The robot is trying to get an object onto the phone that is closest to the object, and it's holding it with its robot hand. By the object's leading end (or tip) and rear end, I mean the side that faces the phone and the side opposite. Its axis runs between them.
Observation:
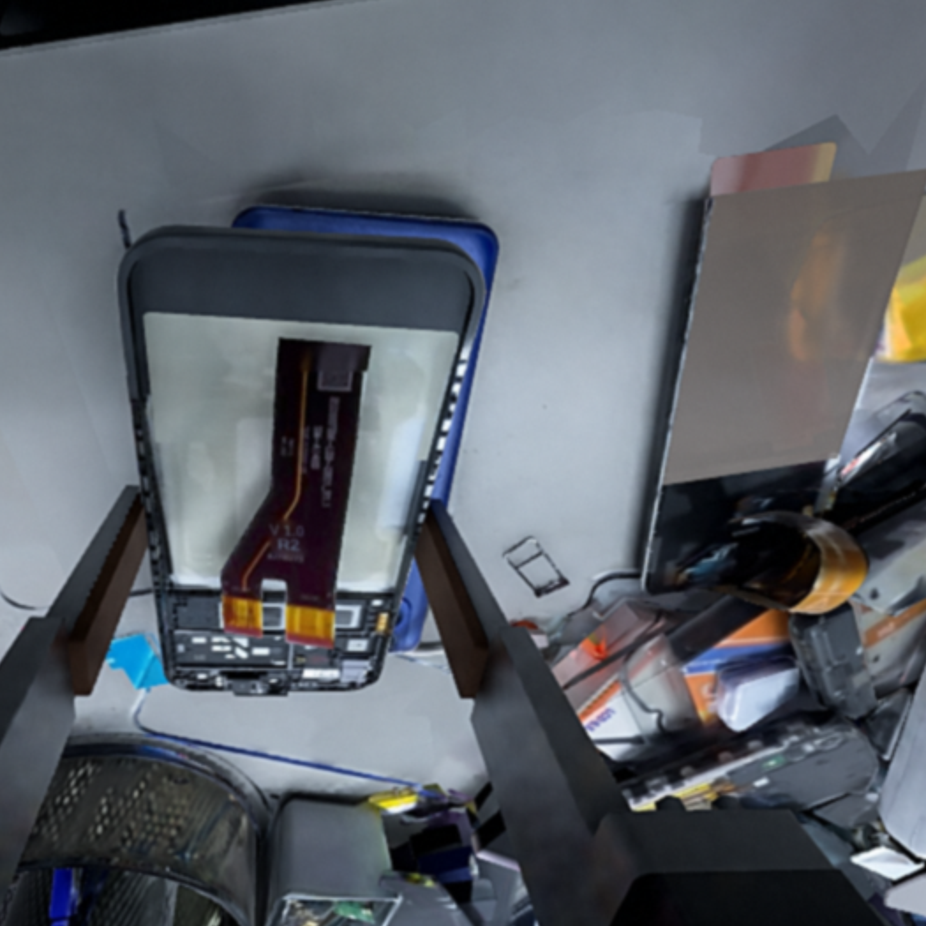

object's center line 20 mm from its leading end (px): (283, 577)
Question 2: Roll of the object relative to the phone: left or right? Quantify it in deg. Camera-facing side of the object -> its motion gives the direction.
0°
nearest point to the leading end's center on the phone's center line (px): (353, 513)
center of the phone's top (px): (344, 476)
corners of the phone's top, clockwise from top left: (232, 207), (506, 227), (419, 656), (223, 662)
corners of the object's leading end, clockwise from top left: (116, 213), (488, 242), (374, 673), (168, 670)
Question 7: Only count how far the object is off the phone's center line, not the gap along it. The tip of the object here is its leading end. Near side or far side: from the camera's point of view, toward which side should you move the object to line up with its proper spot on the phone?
Far side
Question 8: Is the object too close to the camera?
Yes.
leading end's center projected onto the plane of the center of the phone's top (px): (283, 477)
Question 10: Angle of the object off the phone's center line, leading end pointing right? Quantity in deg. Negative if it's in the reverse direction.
5
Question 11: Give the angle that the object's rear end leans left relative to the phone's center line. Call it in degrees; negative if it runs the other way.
5
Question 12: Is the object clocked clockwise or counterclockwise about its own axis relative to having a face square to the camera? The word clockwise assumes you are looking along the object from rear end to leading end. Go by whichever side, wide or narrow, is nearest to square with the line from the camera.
clockwise
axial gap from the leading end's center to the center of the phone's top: 18.2 mm
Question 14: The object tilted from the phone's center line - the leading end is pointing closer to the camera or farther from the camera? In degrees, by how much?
closer, 9°
